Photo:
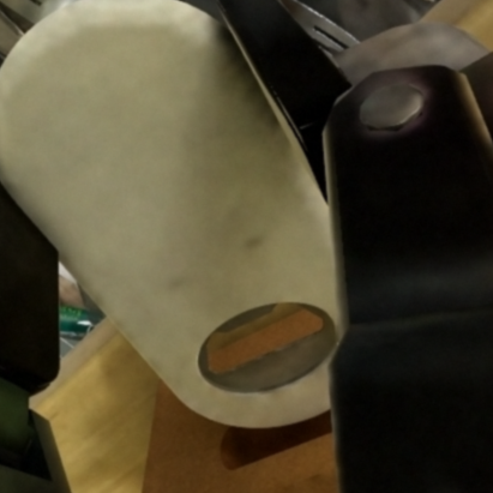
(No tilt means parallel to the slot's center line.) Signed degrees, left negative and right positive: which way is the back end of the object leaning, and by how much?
+2°

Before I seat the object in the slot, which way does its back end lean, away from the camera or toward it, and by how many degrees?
Toward the camera, by 7 degrees.

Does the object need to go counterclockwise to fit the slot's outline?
No
